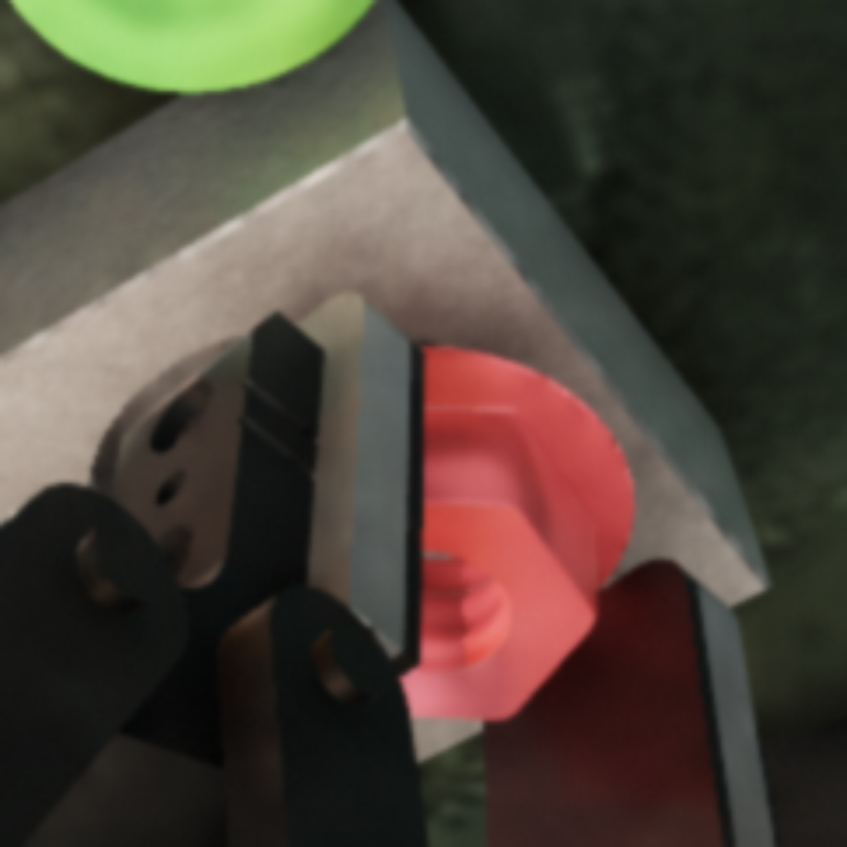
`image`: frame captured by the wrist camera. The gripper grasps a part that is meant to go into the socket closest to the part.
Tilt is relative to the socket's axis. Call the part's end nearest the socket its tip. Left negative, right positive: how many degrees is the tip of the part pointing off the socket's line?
9°

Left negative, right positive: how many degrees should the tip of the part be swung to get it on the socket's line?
-9°

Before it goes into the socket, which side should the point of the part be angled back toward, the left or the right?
It should be angled back toward the left.

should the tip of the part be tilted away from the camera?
no

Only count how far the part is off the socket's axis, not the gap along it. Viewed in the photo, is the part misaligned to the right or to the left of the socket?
Right

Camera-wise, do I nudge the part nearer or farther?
farther

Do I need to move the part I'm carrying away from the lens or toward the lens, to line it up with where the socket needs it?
I need to move it away from the lens.

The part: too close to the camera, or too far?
Too close
